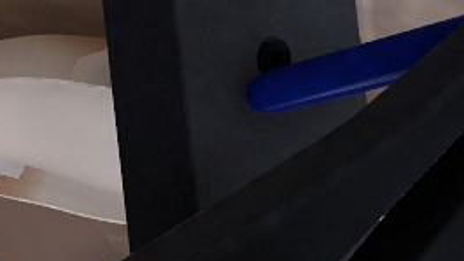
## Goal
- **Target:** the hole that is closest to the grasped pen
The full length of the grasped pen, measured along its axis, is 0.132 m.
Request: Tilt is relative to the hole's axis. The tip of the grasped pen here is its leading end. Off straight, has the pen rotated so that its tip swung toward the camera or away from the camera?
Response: Toward the camera
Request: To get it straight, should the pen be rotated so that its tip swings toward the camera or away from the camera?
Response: Away from the camera
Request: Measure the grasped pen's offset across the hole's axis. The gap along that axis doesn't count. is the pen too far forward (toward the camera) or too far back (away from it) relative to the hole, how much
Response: too far forward, 7 mm
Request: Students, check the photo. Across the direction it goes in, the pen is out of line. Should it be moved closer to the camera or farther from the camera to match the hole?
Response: Farther
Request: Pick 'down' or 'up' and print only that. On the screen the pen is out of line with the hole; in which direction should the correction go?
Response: up
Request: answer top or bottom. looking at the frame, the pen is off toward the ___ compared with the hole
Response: bottom
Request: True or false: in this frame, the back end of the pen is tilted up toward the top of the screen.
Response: True
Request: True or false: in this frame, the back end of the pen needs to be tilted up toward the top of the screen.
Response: False
